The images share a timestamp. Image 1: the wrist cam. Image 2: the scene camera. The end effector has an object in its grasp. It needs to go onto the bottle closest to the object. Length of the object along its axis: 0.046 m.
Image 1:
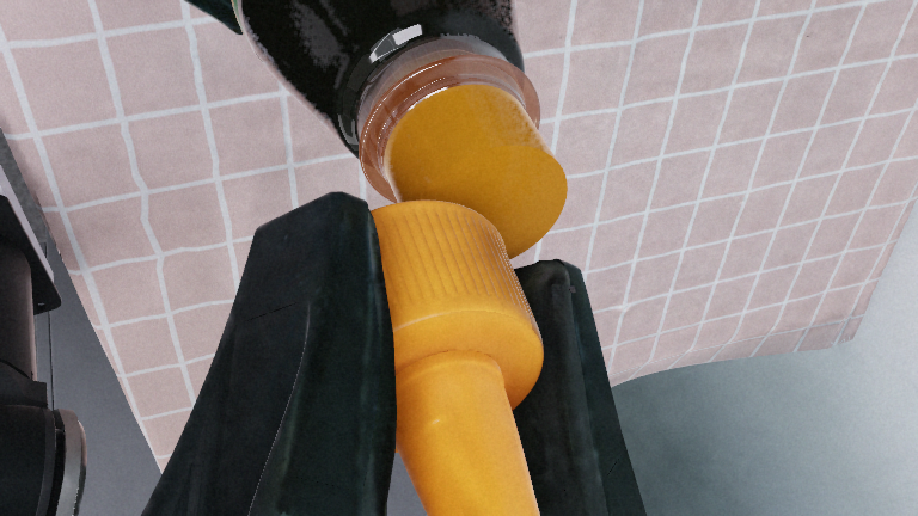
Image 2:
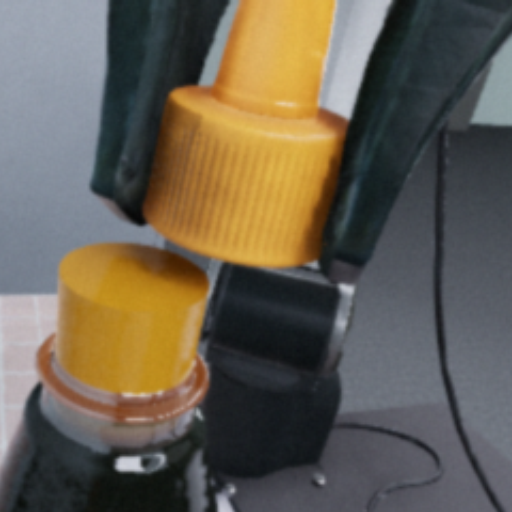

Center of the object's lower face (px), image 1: [401, 281]
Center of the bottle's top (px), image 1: [491, 211]
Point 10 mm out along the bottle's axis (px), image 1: [514, 256]
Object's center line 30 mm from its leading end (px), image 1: [461, 453]
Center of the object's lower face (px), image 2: [233, 226]
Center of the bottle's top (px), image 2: [134, 273]
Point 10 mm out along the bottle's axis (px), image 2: [142, 217]
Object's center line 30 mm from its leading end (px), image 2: [280, 37]
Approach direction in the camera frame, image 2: [-0.11, 0.86, 0.50]
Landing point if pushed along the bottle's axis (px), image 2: [224, 269]
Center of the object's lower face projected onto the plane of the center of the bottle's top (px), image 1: [385, 243]

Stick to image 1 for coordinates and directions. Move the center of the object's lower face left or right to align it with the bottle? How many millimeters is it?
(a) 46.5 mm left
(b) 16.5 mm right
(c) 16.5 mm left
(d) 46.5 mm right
b

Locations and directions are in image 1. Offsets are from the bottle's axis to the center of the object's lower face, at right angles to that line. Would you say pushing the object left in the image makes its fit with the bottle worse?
Yes

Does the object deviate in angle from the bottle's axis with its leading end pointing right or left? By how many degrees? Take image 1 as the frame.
Right, 1.6°

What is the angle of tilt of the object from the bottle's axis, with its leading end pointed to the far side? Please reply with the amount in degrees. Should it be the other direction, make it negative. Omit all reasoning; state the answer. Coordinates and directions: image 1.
0.8
